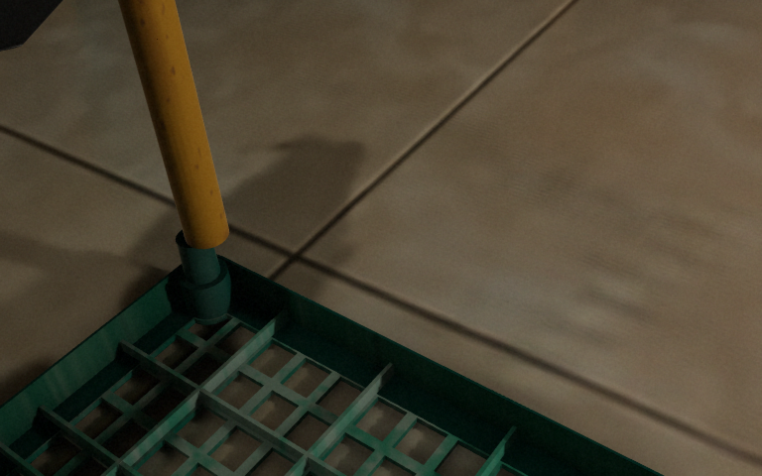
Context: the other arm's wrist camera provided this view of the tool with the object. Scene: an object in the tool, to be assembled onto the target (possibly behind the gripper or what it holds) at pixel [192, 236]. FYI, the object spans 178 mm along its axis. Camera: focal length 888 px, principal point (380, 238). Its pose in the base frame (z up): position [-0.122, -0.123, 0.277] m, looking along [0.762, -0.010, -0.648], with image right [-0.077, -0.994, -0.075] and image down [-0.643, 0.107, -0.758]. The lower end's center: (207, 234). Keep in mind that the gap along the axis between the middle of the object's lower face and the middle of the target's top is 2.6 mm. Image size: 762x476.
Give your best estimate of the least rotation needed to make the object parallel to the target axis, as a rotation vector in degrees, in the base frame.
[0, 0, 0]
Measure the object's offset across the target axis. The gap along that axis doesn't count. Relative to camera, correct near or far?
Far
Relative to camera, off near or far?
Near
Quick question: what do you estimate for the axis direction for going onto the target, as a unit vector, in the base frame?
[0.00, 0.00, -1.00]
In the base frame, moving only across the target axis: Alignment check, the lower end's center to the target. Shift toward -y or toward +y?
+y
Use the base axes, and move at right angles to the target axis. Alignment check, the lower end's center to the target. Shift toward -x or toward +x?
+x
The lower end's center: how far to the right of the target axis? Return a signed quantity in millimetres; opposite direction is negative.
6
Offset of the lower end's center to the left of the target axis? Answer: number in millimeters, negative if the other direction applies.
-6
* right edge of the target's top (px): (210, 231)
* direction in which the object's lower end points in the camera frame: [0.07, 0.76, 0.65]
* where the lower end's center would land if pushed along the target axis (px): (208, 239)
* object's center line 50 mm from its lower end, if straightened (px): (182, 141)
